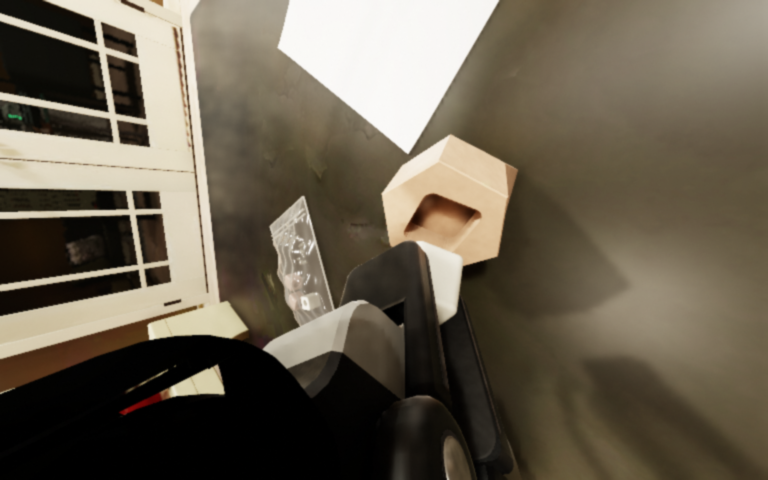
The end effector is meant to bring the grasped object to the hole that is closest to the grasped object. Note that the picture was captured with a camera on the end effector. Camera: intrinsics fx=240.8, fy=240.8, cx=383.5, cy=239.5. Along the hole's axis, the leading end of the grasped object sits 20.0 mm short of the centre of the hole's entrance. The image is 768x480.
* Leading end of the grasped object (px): [427, 263]
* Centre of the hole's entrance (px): [439, 225]
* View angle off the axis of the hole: 35°
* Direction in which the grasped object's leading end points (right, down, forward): [0.32, -0.66, 0.68]
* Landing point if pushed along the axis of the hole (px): [438, 225]
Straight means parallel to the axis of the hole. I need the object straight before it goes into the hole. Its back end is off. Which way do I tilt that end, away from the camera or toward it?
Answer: Toward the camera.
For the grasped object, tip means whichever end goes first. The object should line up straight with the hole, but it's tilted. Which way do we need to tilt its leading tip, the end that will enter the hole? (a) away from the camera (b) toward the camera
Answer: a
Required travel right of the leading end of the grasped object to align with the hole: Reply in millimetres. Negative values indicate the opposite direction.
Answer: +0.2
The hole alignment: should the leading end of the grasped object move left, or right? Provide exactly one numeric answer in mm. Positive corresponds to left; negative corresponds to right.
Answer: -0.2
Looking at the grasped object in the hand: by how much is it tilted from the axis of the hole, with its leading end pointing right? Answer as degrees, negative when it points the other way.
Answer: -1
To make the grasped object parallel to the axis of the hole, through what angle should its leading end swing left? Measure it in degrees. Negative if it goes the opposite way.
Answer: -1
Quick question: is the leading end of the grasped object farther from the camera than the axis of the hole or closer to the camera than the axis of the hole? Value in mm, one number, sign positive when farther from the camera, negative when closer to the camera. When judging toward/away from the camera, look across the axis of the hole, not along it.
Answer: 0.0
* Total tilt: 4°
